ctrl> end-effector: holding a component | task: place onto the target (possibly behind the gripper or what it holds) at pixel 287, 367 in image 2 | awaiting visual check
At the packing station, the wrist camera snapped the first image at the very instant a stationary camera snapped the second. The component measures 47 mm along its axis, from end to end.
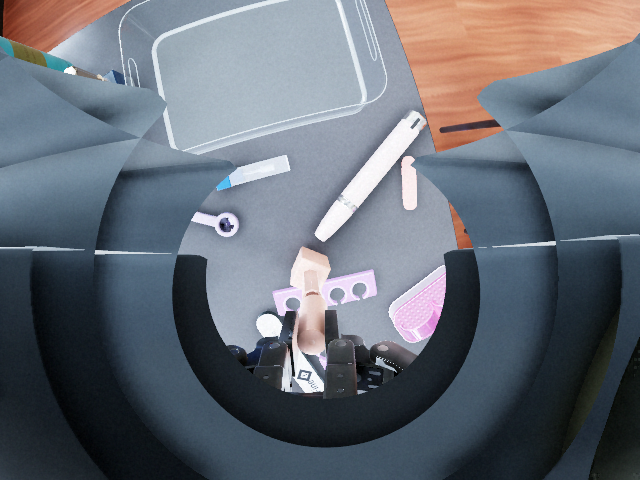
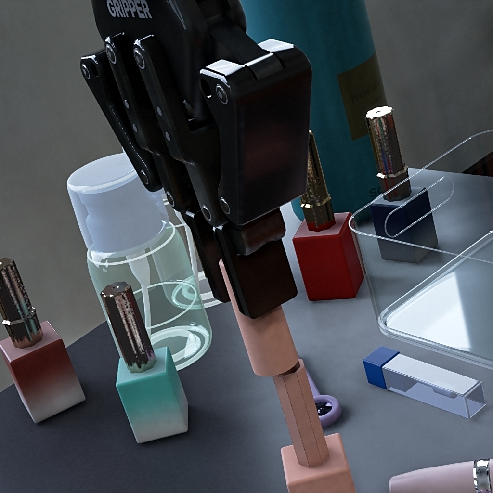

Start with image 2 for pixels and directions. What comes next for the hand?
Swing the component's tail end 3 degrees closer to the camera, pivoting on its leading end. Shift the component 3.8 mm right and 2.3 mm farther from the camera. Then guide it straight on.
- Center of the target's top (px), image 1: [312, 298]
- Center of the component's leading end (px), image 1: [313, 306]
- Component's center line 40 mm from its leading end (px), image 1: [312, 336]
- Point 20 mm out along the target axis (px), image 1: [313, 310]
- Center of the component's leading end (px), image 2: [275, 363]
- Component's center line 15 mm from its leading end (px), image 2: [264, 329]
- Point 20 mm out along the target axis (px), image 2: [274, 323]
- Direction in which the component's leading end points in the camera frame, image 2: [0.28, 0.89, 0.37]
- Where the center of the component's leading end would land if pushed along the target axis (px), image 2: [278, 373]
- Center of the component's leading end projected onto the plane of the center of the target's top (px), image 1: [313, 304]
